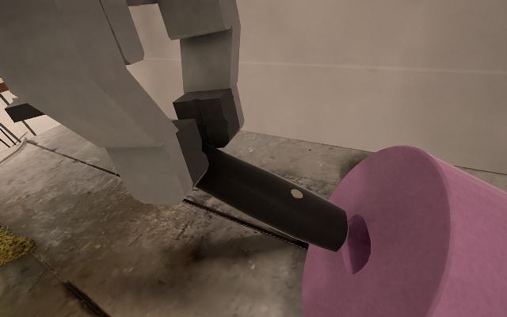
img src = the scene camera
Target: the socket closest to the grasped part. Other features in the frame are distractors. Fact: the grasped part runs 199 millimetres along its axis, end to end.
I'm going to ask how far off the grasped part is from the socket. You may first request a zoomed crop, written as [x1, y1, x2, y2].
[190, 37, 470, 317]
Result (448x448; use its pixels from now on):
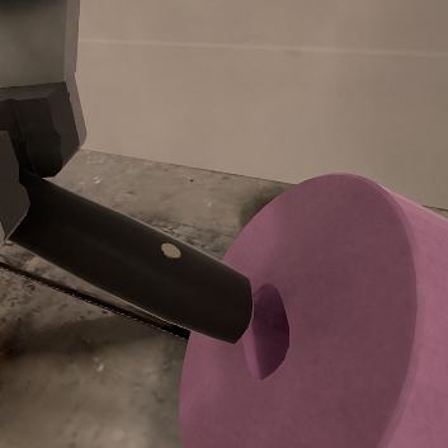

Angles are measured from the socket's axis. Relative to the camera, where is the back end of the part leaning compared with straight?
Away from the camera

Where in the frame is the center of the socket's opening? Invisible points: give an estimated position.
x=263, y=328

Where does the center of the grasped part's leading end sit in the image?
x=246, y=314

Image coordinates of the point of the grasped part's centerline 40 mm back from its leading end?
x=67, y=225

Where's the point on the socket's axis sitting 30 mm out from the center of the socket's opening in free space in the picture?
x=131, y=268

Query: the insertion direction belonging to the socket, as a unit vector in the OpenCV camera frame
[0.90, 0.42, 0.09]

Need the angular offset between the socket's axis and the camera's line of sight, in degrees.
59.9°

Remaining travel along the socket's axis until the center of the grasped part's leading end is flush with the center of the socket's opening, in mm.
5.4 mm

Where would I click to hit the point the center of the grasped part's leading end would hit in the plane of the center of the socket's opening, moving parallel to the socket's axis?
x=270, y=325

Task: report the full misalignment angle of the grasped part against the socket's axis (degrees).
8.7°
